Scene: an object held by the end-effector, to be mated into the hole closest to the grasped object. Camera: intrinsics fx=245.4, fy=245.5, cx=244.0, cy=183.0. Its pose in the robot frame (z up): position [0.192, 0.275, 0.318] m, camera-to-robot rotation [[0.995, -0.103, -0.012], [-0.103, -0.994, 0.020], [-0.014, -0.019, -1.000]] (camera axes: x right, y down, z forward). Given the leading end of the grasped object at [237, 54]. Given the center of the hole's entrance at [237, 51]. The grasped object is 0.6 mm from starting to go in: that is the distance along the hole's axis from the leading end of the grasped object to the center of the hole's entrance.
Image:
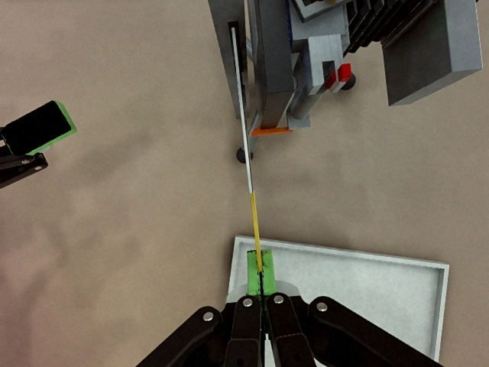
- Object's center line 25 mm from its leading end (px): [241, 92]
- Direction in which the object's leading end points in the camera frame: [-0.11, -0.99, 0.02]
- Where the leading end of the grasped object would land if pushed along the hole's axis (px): [237, 53]
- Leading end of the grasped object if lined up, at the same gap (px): [237, 52]
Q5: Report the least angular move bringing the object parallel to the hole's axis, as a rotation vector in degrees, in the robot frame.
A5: [0, 0, 0]
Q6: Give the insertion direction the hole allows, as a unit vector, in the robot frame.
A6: [0.00, 1.00, 0.00]
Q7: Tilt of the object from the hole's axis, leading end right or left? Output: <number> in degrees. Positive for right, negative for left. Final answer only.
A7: 0
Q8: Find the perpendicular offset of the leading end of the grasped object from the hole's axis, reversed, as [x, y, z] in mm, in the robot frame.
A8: [0.0, 0.0, 1.8]
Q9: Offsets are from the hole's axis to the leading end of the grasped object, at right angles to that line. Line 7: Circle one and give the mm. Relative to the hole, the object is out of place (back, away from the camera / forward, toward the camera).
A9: Back, away from the camera, 1.8 mm
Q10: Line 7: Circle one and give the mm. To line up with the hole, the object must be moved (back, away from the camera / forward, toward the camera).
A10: Forward, toward the camera, 1.8 mm
